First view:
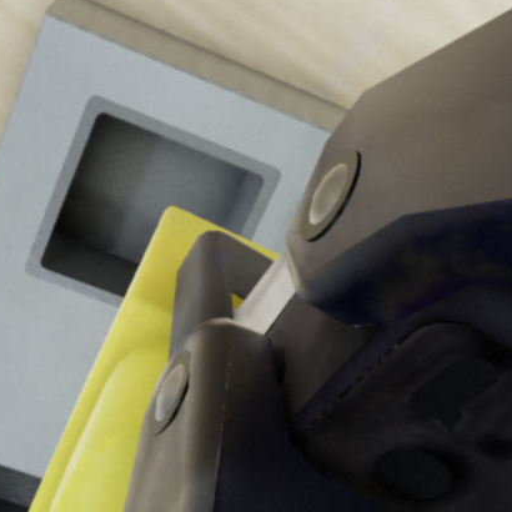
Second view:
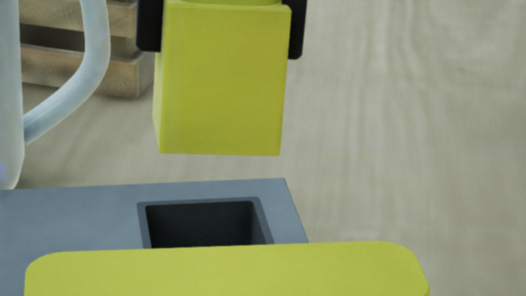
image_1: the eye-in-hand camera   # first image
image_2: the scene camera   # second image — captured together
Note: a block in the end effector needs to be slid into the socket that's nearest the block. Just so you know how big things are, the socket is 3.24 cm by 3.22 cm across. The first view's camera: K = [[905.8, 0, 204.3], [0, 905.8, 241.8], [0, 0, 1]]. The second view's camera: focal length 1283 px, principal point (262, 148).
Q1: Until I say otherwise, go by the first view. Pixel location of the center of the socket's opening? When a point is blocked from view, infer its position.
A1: (150, 222)
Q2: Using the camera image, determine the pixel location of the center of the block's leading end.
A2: (221, 337)
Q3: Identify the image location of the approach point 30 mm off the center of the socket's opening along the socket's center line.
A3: (145, 292)
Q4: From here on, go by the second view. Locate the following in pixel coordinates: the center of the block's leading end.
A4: (213, 135)
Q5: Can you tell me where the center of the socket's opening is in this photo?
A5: (205, 230)
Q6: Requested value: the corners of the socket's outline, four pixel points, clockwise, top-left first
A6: (144, 205), (252, 200), (270, 256), (154, 262)
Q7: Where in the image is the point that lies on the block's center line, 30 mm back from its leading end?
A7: (221, 25)
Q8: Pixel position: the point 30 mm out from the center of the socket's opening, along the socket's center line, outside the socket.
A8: (207, 135)
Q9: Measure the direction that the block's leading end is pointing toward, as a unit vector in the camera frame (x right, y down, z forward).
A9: [-0.08, 0.95, 0.32]
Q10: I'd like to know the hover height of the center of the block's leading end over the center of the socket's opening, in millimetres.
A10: 36.1 mm
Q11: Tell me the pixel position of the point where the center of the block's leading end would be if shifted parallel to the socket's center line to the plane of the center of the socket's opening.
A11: (211, 252)
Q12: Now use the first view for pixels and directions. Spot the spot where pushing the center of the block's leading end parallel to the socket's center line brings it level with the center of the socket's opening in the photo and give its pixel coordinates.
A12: (212, 245)
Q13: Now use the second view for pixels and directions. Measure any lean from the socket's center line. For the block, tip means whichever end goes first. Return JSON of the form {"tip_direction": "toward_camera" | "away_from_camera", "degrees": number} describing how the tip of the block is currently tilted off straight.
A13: {"tip_direction": "toward_camera", "degrees": 8}
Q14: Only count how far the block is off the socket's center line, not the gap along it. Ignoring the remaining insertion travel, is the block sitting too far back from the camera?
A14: No.
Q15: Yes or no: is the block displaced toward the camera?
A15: Yes
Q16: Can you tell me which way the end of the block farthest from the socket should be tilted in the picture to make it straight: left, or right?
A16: Left
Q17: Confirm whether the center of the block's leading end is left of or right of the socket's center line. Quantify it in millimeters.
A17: right, 1.7 mm
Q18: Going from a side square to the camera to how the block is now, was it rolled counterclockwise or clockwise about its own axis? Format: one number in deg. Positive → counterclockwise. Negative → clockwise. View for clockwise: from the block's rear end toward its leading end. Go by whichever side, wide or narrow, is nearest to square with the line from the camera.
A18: +7
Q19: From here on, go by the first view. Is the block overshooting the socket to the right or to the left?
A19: right
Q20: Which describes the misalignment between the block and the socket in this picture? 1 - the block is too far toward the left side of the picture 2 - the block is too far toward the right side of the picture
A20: 2
